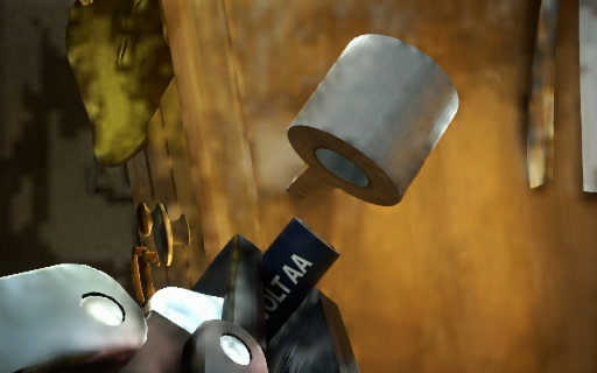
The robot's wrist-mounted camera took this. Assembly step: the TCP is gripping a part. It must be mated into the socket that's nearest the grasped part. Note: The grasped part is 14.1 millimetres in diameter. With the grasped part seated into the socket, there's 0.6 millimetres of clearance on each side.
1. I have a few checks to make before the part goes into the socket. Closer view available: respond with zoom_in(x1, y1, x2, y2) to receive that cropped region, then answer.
zoom_in(160, 100, 430, 370)
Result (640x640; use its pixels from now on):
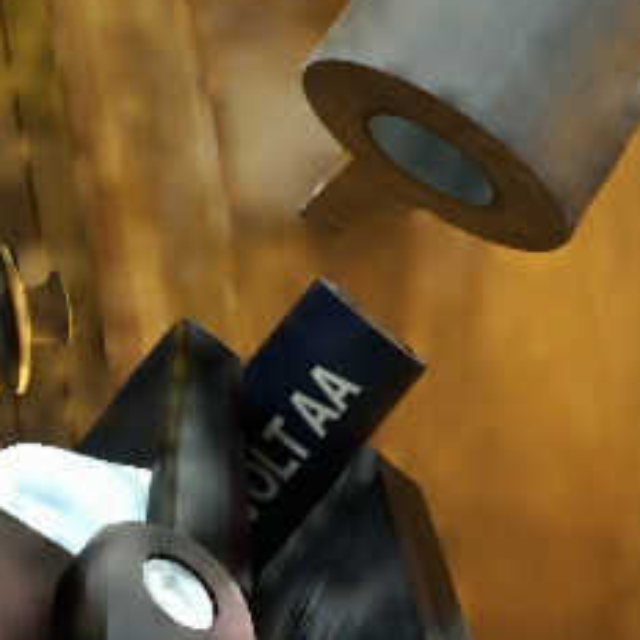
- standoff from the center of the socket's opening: 18.6 mm
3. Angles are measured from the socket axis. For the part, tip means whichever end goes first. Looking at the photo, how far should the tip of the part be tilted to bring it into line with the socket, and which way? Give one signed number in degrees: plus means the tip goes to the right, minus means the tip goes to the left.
-5.6°
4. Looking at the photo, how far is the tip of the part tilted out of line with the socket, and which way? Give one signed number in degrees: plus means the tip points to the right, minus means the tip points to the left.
5.6°
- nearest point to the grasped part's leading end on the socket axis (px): x=334, y=304
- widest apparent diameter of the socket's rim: 144 px
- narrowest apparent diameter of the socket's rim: 47 px
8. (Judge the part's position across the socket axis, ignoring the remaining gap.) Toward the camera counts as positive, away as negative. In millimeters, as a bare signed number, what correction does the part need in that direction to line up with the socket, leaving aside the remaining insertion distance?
-5.4
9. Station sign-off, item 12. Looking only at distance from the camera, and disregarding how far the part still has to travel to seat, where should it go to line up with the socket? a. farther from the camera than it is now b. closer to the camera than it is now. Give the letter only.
a
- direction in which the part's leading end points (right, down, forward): [0.63, -0.77, -0.02]
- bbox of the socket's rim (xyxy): [370, 114, 492, 204]
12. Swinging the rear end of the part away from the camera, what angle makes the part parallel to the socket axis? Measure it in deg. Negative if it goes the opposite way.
-15.0
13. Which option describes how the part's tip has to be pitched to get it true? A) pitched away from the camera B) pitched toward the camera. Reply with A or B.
A
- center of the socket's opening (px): x=430, y=160
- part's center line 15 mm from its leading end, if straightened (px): x=289, y=449
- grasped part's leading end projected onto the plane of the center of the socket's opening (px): x=473, y=168
